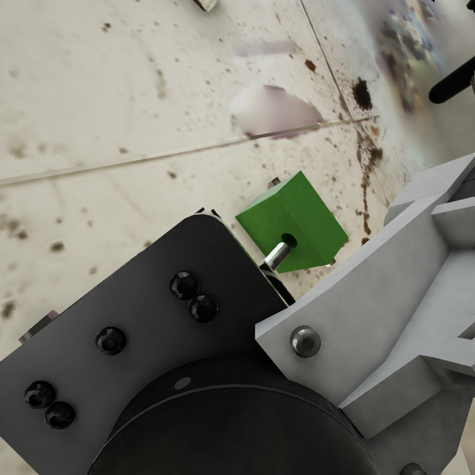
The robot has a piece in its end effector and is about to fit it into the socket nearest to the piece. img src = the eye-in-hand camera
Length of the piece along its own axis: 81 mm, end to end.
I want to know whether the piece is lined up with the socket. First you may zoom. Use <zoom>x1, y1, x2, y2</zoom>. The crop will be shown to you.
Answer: <zoom>250, 220, 350, 320</zoom>
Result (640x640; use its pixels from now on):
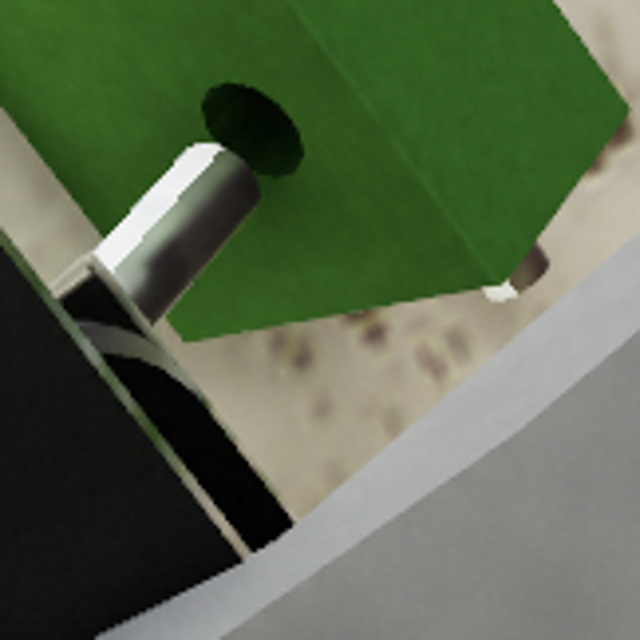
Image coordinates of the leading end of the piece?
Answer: [221, 179]
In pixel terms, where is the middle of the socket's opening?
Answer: [251, 130]
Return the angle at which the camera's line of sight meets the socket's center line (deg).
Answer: 52.9°
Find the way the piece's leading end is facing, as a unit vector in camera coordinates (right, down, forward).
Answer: [0.60, -0.56, 0.57]
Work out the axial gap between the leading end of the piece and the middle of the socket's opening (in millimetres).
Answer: 1 mm
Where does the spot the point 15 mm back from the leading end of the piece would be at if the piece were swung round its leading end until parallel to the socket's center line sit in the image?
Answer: [139, 272]
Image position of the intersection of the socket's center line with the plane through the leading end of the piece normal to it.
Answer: [243, 139]
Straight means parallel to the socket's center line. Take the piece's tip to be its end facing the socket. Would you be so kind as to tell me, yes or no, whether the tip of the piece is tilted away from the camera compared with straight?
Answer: Yes
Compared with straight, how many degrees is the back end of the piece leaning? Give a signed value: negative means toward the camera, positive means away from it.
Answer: -4.0°
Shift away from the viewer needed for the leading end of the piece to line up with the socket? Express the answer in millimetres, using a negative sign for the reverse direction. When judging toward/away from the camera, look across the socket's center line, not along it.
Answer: -8
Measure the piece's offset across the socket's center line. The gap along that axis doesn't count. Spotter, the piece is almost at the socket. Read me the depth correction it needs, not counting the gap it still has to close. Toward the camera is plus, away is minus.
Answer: +8 mm
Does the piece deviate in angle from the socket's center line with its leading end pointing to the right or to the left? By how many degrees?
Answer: Left, 0.1°
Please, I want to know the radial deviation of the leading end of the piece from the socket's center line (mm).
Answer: 8 mm
